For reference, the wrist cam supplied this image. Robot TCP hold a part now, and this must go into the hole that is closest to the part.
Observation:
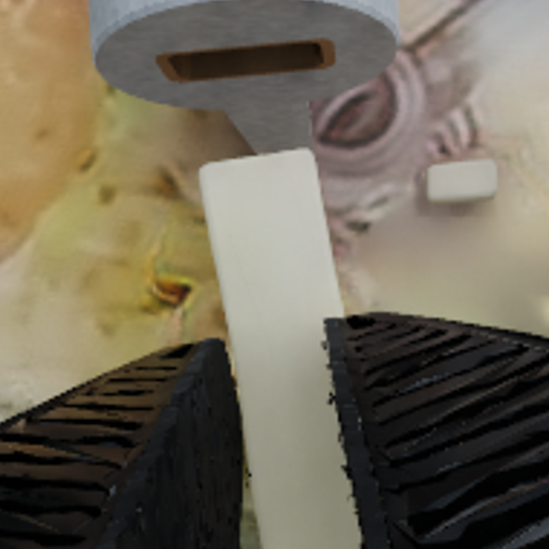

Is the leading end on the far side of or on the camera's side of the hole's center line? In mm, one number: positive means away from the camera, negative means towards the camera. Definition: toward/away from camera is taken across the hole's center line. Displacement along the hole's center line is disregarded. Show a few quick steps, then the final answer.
Leading end at (255, 157), hole at (247, 61)
Gap along the axis ≈ 9.0 mm
Pushed straight in, it lands at (249, 68)
Its miss has a component of 7.1 px away from the camera
Scale that way ≈ 3.7 px/mm
Offset = 7.1 / 3.7 = 1.9 mm
So: 1.9

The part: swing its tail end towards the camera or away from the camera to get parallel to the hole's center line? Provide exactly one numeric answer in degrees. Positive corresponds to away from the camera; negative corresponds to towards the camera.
-2
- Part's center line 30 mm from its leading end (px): (306, 457)
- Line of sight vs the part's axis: 76 degrees
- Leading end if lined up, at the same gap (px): (253, 152)
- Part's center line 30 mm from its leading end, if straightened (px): (275, 461)
